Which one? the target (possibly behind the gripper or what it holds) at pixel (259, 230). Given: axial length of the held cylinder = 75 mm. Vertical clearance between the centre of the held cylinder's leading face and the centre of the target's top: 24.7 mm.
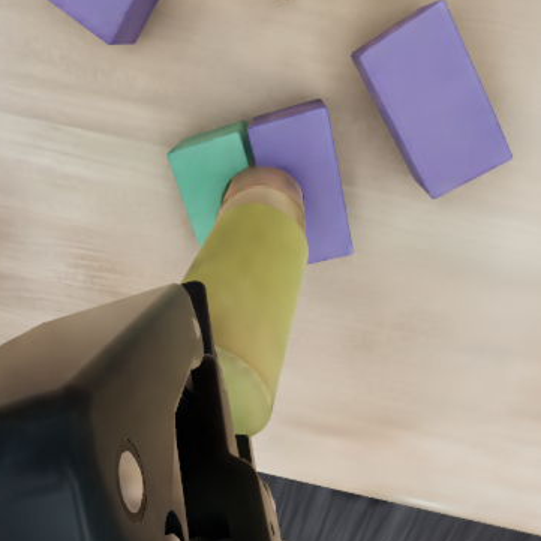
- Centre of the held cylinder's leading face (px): [258, 247]
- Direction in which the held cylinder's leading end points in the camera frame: [0.27, -0.58, 0.77]
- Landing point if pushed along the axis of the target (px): [261, 225]
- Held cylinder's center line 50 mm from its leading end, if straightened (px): [249, 312]
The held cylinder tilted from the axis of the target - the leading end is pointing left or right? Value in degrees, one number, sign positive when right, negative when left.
8
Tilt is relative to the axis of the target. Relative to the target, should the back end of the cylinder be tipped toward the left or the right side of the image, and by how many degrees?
Toward the right side, 8 degrees
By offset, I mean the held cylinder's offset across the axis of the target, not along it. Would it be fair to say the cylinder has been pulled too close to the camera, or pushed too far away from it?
pulled
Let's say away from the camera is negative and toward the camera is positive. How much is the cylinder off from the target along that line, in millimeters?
+2 mm
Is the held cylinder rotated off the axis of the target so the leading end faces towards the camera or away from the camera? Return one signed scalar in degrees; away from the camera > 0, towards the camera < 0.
-11
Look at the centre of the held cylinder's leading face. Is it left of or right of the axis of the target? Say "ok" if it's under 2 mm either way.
ok
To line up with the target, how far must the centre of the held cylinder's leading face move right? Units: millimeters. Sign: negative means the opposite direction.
-1
